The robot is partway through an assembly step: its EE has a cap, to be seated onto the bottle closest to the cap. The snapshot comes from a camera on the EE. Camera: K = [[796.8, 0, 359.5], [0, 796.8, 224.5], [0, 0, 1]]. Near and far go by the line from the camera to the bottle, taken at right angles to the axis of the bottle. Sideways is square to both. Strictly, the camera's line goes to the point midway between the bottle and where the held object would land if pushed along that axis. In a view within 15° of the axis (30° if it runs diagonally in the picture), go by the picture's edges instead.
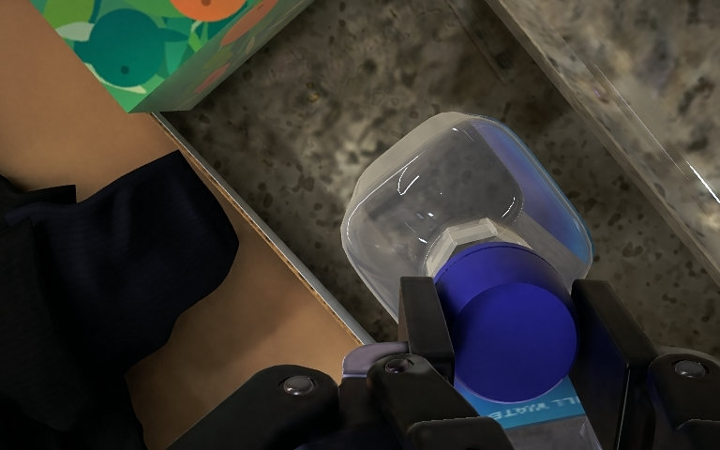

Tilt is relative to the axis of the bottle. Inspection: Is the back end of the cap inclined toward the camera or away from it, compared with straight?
The back end is inclined 4° away from the camera.

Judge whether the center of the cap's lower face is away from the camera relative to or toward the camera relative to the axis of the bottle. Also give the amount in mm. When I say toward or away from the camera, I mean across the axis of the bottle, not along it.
away, 4.5 mm
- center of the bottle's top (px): (487, 285)
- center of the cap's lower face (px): (494, 308)
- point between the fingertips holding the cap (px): (499, 320)
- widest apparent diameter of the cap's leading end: 143 px
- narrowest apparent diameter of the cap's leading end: 132 px
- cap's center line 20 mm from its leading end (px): (511, 340)
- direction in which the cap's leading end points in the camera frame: [0.00, -0.22, 0.98]
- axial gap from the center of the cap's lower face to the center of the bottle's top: 3.5 mm
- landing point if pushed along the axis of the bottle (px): (493, 304)
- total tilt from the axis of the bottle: 4°
